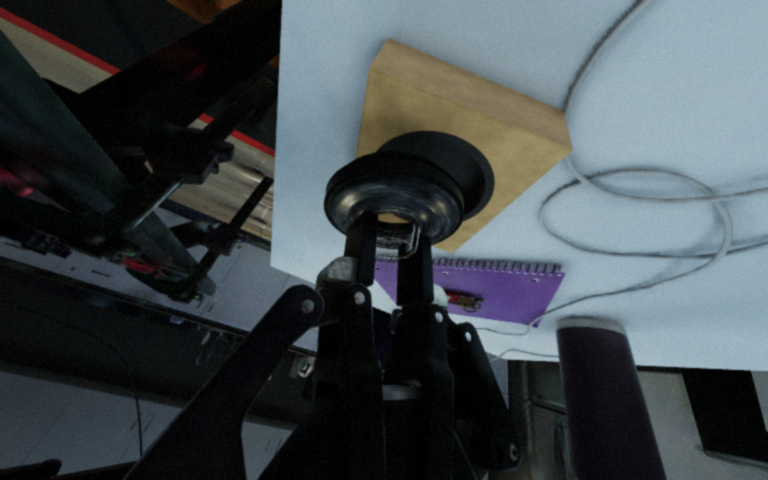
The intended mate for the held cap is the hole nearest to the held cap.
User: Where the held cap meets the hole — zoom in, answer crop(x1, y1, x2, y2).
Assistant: crop(260, 0, 600, 340)
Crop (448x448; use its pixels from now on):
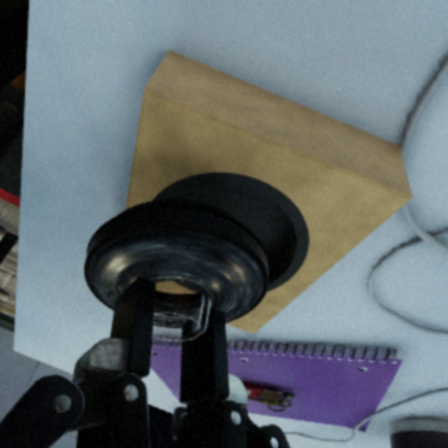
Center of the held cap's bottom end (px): [176, 261]
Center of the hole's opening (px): [219, 248]
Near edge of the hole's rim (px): [240, 186]
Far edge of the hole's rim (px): [205, 289]
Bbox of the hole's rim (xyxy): [151, 184, 297, 293]
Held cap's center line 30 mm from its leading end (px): [171, 320]
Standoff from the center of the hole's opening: 33 mm

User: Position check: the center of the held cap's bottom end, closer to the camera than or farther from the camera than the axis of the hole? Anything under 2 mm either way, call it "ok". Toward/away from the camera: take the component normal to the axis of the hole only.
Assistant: Closer

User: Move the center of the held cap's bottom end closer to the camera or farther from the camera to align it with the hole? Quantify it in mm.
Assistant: Farther, 18 mm

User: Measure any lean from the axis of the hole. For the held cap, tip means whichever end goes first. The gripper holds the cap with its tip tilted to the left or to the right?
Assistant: The tip is tilted to the left.

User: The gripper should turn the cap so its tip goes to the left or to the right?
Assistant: So the tip goes to the right.

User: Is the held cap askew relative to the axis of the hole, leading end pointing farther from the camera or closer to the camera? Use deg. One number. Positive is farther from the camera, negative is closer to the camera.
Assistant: -4

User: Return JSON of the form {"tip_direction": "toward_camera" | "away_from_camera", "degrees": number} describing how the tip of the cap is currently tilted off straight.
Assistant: {"tip_direction": "toward_camera", "degrees": 4}
